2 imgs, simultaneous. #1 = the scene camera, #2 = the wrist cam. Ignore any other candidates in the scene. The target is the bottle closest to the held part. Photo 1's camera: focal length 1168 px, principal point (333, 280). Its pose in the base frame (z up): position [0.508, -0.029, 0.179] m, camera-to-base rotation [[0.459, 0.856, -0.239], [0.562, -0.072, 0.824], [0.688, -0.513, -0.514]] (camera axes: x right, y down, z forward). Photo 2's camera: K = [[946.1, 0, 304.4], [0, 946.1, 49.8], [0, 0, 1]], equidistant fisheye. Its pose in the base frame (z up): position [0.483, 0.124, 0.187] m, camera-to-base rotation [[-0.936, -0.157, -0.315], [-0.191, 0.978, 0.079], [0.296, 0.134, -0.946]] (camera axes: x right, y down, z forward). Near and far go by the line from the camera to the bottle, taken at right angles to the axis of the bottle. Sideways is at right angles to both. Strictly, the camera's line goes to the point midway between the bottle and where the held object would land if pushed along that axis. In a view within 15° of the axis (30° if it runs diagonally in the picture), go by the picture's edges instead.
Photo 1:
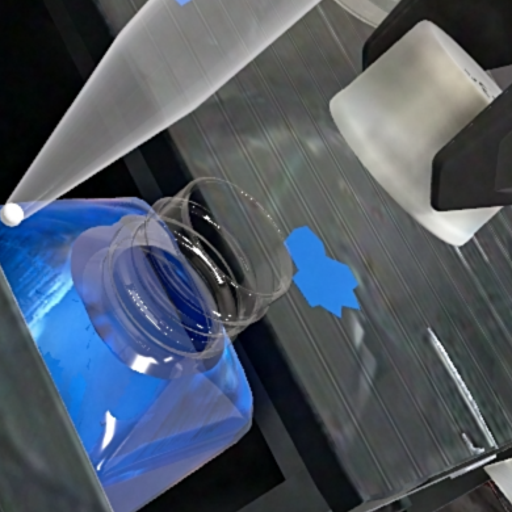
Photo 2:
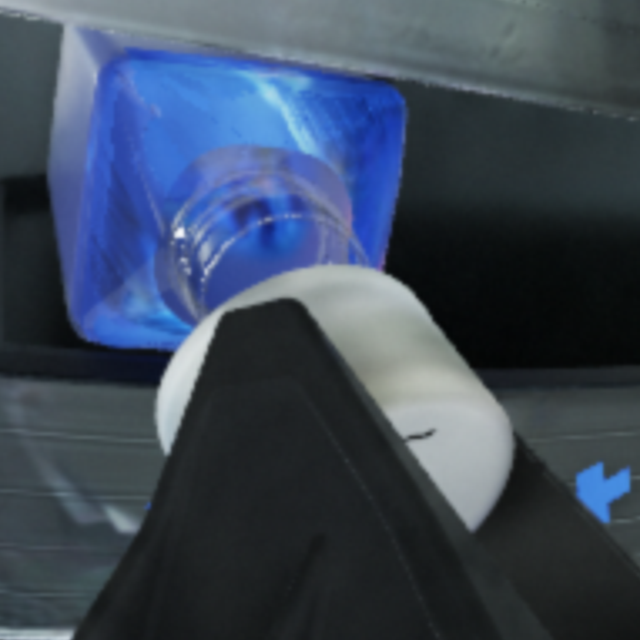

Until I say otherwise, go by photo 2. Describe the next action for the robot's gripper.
Swing the held part's rear end 6° to the left and 13° toward the top of the picture, pivoting on its leading end. Shift the held part 12 mm to the right and 6 mm toward the bottom of the picture. Then slide it straight on.
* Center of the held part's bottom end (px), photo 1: (397, 172)
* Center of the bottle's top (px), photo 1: (240, 236)
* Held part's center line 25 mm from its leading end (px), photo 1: (487, 90)
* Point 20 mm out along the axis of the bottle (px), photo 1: (298, 188)
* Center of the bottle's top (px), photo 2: (288, 295)
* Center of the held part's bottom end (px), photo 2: (298, 385)
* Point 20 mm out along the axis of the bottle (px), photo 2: (321, 339)
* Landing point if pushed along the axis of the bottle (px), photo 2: (226, 272)
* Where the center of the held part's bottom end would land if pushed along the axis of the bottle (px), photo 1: (255, 283)
